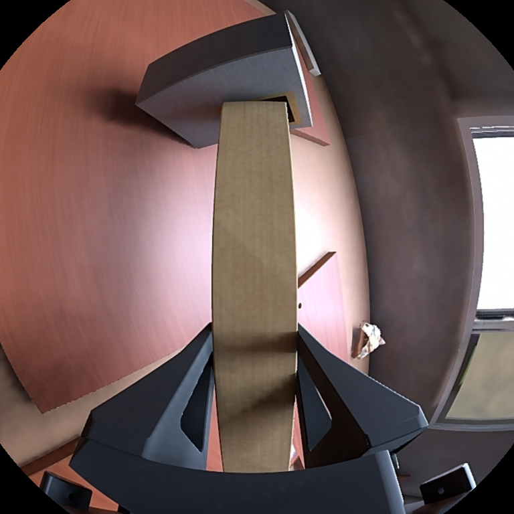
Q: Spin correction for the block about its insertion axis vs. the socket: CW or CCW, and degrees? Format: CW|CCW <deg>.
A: CCW 19.5

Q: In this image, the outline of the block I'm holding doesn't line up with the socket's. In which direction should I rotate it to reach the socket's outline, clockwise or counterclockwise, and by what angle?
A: Counterclockwise, 19.5°.

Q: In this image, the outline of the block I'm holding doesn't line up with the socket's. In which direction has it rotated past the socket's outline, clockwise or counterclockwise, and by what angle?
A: Clockwise, 19.5°.

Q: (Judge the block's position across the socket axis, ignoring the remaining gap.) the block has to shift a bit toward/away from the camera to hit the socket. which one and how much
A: away, 4.6 mm

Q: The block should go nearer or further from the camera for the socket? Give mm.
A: Further, 4.6 mm.

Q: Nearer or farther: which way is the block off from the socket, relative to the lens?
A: Nearer

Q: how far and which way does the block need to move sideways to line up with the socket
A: 4.2 mm right

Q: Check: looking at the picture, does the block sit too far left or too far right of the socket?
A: Too far left

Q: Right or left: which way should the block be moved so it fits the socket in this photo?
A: right

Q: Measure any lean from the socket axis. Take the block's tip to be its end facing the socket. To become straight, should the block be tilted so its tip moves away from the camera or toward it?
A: It should be tilted so its tip moves toward the camera.

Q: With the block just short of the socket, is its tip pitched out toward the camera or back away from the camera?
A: Back away from the camera

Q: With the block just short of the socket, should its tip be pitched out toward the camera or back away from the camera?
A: Out toward the camera
